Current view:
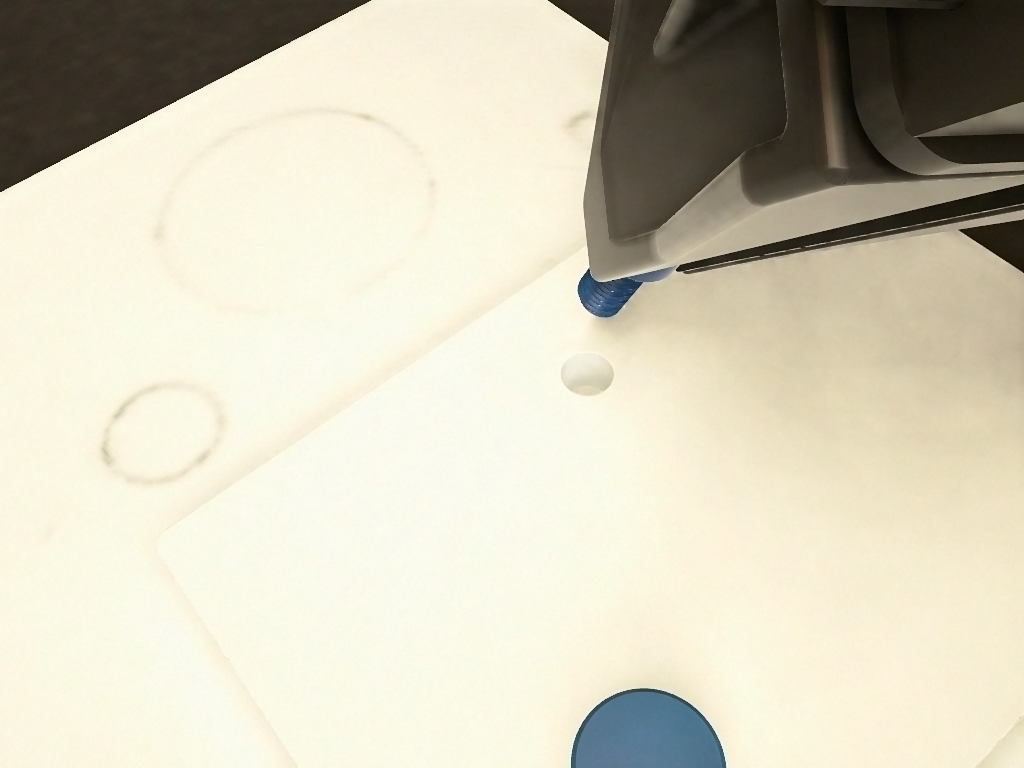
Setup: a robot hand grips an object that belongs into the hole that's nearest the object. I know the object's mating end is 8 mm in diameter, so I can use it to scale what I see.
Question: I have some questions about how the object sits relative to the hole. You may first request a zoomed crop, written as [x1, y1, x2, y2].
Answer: [530, 240, 700, 410]
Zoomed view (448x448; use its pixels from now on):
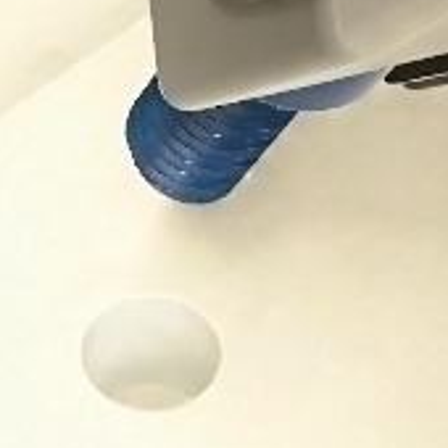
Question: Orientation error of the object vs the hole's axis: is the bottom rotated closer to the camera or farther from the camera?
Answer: farther
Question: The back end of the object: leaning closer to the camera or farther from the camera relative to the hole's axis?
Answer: closer
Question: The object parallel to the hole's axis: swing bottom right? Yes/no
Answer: yes
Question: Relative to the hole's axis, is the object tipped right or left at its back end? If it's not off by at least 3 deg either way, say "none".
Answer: right
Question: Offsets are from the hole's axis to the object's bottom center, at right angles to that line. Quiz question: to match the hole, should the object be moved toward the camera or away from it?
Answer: Toward it
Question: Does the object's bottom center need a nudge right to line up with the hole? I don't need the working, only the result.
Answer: no
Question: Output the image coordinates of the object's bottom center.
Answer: [183, 145]
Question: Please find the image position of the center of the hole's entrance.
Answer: [150, 350]
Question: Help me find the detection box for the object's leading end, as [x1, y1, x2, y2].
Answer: [120, 86, 245, 205]
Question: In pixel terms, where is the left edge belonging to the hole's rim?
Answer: [81, 348]
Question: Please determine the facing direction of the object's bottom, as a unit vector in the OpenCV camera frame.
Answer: [-0.26, 0.35, 0.90]
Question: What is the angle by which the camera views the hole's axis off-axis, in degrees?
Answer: 34.0
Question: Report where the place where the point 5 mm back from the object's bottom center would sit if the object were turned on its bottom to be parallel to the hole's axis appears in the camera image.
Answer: [185, 93]
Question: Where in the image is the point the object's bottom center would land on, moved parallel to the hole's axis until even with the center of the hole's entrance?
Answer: [176, 312]
